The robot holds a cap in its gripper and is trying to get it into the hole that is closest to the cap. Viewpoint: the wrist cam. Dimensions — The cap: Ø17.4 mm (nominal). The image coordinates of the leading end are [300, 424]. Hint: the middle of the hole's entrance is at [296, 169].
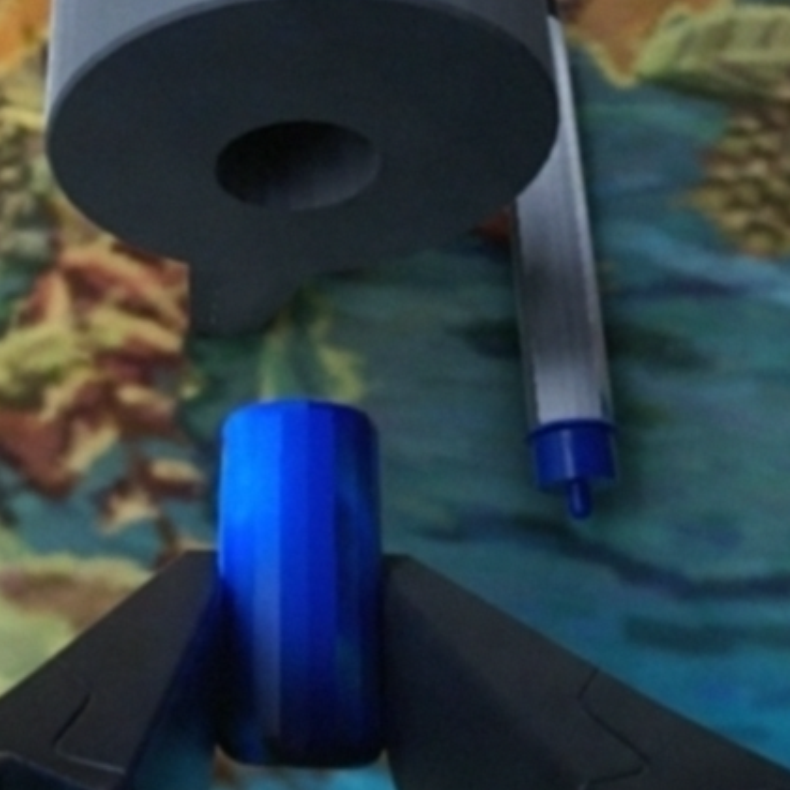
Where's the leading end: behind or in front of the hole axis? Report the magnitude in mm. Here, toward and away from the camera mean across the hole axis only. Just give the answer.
in front, 7.6 mm
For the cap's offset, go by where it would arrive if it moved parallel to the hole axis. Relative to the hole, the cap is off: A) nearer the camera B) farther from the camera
A
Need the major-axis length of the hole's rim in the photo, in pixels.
165 px
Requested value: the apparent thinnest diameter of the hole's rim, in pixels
88 px
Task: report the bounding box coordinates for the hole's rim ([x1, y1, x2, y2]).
[214, 120, 379, 210]
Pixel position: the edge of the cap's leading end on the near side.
[299, 398]
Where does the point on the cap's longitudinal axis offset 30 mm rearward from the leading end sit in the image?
[300, 701]
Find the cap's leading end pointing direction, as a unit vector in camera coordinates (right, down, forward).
[0.03, -0.94, 0.33]
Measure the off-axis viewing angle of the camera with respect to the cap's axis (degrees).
71.9°
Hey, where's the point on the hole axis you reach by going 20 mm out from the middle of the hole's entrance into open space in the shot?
[300, 308]
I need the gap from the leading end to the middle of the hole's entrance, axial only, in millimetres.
37.5 mm
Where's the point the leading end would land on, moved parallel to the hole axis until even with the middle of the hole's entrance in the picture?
[291, 137]
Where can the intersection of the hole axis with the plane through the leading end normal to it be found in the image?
[304, 441]
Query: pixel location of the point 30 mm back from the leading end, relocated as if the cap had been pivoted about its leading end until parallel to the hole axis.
[307, 702]
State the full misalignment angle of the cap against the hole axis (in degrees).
2.4°
